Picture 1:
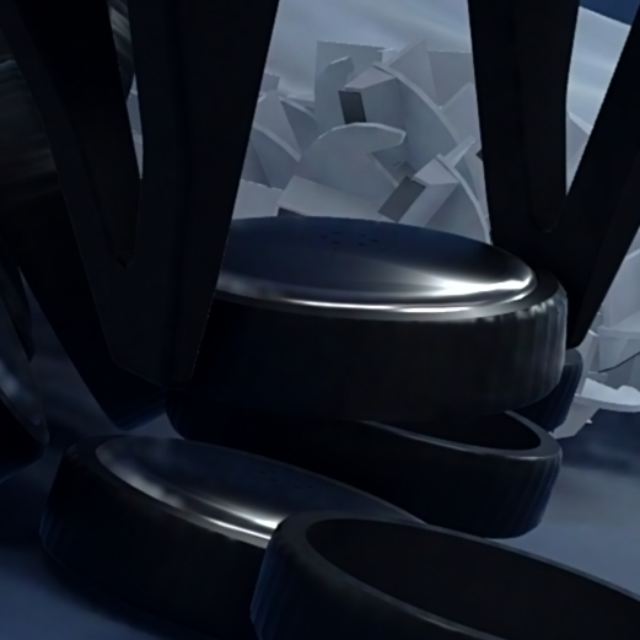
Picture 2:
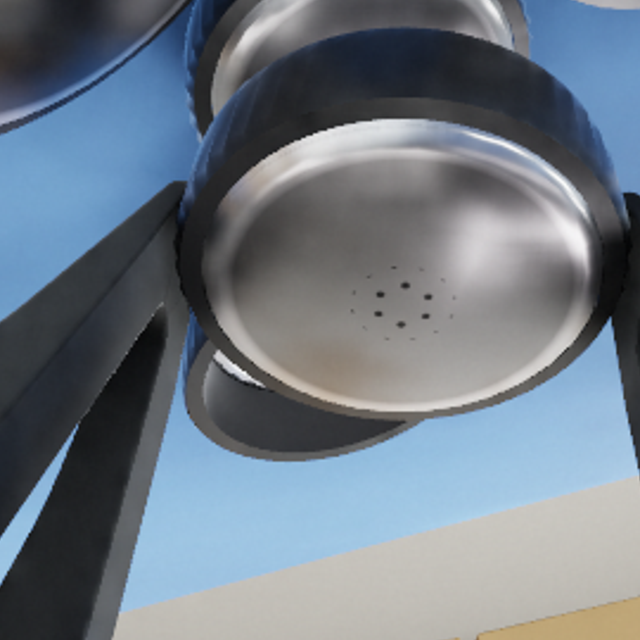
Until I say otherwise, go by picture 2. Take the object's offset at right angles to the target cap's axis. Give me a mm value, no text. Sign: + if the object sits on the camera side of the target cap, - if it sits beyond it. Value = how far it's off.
-3.2
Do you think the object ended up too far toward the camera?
No
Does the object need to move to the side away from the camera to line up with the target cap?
No
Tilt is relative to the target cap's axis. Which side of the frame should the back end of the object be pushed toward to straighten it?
Right
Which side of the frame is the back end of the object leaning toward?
Left
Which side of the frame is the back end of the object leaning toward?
Left
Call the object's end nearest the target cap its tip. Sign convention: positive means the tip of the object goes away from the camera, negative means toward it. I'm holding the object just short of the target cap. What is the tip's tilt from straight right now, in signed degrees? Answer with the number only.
6
